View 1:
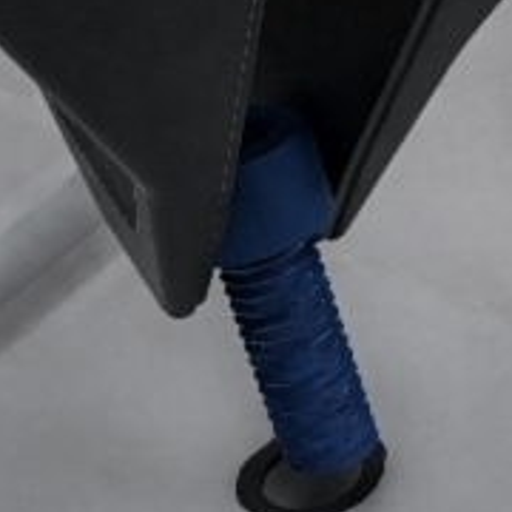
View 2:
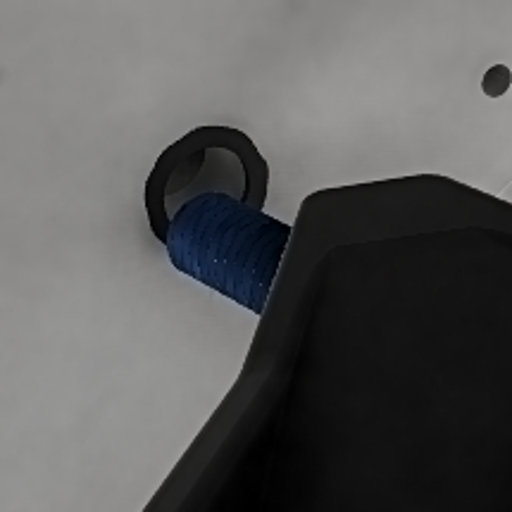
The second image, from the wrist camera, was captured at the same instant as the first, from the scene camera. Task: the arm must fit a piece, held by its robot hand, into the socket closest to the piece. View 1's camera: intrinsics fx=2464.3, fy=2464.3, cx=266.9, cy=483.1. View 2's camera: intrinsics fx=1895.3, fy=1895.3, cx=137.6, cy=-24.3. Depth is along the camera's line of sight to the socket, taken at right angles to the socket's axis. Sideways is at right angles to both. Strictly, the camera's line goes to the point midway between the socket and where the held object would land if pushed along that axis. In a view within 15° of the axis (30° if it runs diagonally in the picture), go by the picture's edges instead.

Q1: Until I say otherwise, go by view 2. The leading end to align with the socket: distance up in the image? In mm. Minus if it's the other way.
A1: +3

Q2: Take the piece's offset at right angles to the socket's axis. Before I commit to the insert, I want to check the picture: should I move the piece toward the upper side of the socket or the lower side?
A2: Move it toward the upper side in the picture.

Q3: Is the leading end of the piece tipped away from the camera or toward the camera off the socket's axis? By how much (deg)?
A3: 6.7 deg toward

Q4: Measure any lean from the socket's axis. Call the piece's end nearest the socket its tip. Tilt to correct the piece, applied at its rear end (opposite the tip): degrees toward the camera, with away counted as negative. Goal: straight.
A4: 6.7°

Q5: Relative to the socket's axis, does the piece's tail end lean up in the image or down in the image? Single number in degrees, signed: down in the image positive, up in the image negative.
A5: -10.4
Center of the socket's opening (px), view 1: [311, 472]
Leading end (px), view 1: [332, 449]
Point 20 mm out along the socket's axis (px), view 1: [253, 285]
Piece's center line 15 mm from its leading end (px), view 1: [276, 290]
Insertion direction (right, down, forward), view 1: [0.24, 0.73, 0.64]
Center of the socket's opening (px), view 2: [207, 191]
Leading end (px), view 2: [201, 231]
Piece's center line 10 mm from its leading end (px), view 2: [269, 266]
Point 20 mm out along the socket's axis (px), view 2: [305, 277]
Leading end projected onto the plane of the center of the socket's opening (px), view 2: [185, 217]
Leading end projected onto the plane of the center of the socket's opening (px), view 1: [341, 481]
